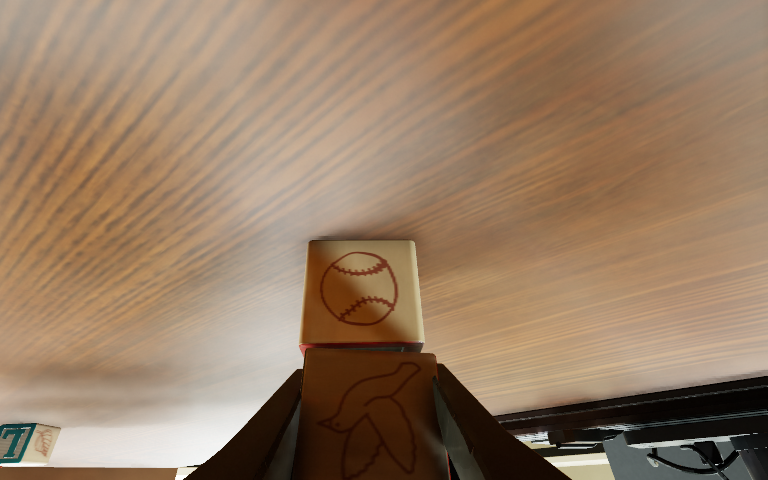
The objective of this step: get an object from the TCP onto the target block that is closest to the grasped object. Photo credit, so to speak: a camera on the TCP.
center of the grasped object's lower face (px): [364, 371]
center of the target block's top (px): [362, 361]
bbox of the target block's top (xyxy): [296, 342, 426, 377]
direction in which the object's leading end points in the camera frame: [-0.03, -0.76, 0.65]
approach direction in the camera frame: [-0.04, -0.83, 0.55]
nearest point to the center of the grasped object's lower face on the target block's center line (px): [362, 371]
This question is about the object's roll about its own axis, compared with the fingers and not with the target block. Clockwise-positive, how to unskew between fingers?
-8.4°
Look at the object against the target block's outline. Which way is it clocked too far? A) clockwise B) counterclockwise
A
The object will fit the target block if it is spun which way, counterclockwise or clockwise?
counterclockwise
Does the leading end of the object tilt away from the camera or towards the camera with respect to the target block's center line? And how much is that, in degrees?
6.8 deg away
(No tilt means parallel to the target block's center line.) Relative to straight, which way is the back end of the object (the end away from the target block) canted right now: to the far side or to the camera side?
Camera side
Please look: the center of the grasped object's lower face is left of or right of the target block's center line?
right
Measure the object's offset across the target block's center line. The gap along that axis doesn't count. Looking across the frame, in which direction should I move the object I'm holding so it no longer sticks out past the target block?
To the left.
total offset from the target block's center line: 0.7 mm
